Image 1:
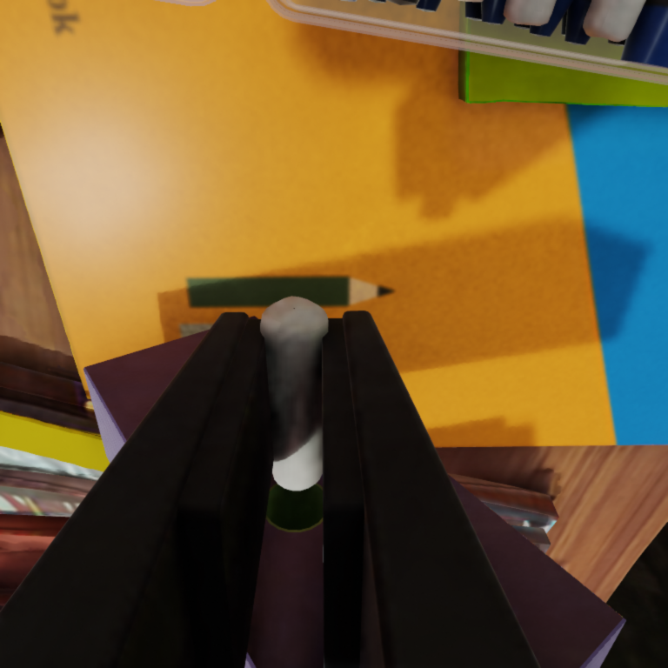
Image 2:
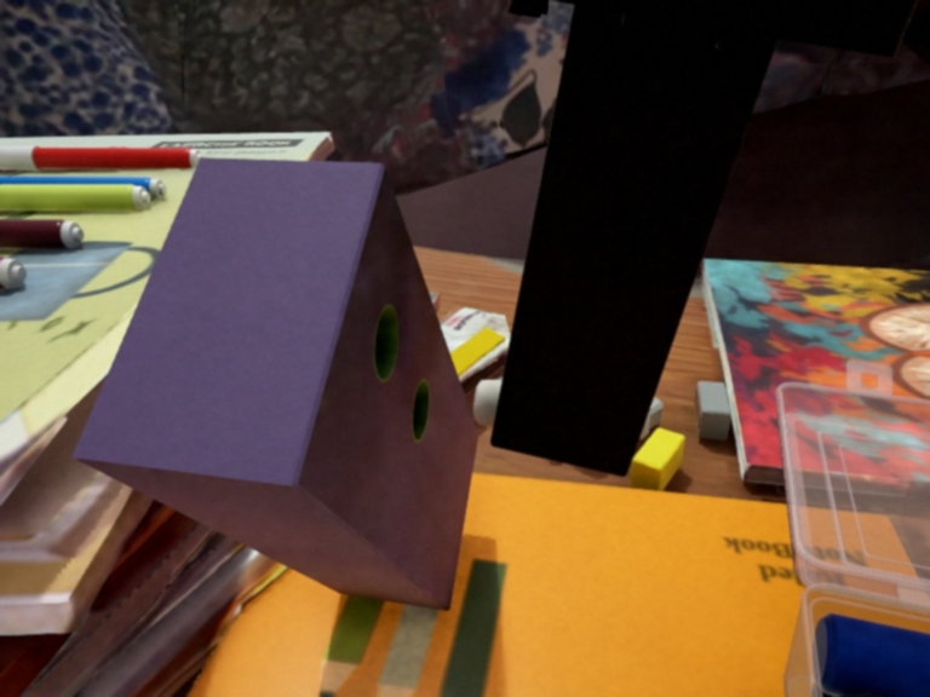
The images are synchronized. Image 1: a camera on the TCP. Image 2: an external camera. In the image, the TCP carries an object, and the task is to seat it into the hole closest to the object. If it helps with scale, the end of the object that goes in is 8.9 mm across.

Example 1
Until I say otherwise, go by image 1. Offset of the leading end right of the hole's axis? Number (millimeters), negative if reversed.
0.3
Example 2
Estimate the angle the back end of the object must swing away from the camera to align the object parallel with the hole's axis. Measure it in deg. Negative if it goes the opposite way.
1
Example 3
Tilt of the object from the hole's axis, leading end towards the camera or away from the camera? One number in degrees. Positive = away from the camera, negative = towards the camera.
1
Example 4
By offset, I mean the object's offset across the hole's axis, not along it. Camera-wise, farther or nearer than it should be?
Nearer
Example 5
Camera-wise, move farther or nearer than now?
Farther
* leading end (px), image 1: (297, 476)
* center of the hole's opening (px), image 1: (296, 503)
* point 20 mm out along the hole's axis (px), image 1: (295, 418)
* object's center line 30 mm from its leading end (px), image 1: (295, 320)
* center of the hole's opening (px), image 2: (421, 410)
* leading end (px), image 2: (473, 402)
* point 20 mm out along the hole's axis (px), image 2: (524, 421)
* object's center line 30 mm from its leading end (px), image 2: (639, 414)
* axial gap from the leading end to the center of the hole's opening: 10.4 mm
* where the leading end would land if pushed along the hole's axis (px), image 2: (419, 396)
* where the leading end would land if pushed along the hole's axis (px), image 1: (298, 519)
